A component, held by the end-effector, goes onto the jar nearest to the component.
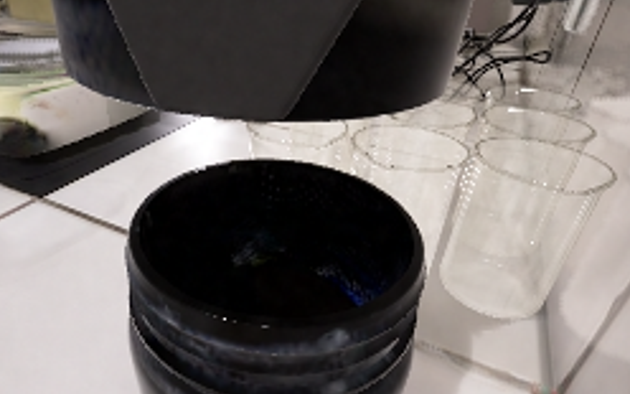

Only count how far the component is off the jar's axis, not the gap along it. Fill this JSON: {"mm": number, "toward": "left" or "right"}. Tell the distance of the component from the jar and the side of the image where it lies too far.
{"mm": 4.7, "toward": "left"}
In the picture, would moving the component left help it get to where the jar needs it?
No
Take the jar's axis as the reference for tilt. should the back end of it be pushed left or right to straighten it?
left
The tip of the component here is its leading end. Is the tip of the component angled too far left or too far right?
Too far left
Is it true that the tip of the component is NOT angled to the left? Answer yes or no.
no
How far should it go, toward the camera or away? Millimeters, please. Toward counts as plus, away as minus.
+7.7 mm
